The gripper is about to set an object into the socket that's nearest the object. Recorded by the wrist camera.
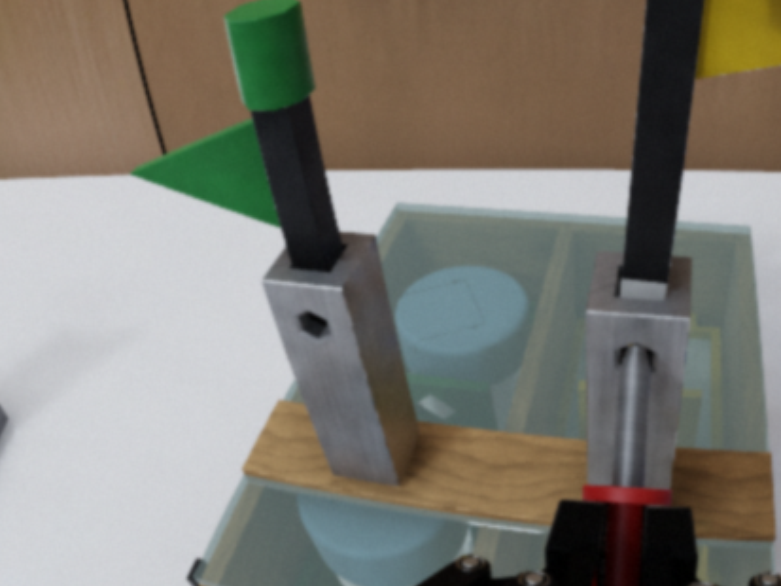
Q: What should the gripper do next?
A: Swing the object's tail end 3° left and 35° towards the camera, pivoting on its leading end. Move the object 6.6 mm away from the camera. Then push it straight in.
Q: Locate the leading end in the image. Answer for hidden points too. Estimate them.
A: (636, 346)
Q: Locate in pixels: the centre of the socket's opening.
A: (635, 360)
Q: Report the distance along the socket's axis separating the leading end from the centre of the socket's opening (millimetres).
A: 2.8 mm
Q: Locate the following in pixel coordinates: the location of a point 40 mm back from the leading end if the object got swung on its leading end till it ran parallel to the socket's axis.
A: (617, 522)
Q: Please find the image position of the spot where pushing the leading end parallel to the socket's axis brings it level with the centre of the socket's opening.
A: (637, 336)
